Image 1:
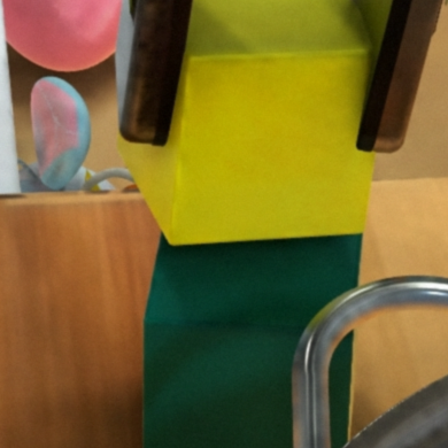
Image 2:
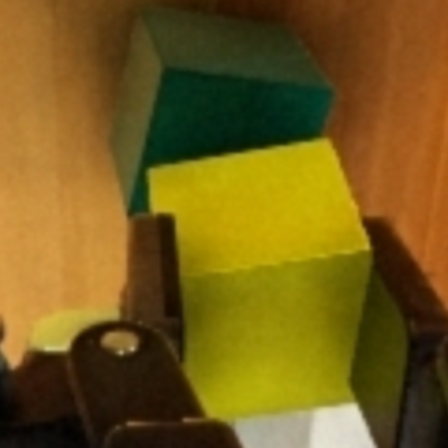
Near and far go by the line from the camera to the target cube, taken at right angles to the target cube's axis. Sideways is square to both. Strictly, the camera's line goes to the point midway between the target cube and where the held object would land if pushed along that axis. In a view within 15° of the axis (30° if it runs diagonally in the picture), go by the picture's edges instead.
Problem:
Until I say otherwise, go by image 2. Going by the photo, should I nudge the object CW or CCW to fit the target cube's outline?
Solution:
Nudge it 21.9° CW.
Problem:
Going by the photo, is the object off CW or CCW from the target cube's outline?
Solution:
It's off 21.9° CCW.
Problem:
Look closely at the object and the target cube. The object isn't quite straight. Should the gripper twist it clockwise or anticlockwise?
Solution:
clockwise
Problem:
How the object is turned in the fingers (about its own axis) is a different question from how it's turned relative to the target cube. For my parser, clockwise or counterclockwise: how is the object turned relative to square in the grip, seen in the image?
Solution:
counterclockwise
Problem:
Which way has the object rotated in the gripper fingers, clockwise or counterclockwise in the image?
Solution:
Counterclockwise
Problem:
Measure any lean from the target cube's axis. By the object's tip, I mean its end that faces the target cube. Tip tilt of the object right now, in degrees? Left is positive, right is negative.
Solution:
-6.0°
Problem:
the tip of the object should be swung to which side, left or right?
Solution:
left
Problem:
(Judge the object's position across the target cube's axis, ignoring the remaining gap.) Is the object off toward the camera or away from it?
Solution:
away
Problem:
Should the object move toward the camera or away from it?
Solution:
toward
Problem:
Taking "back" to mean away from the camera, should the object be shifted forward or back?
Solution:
forward
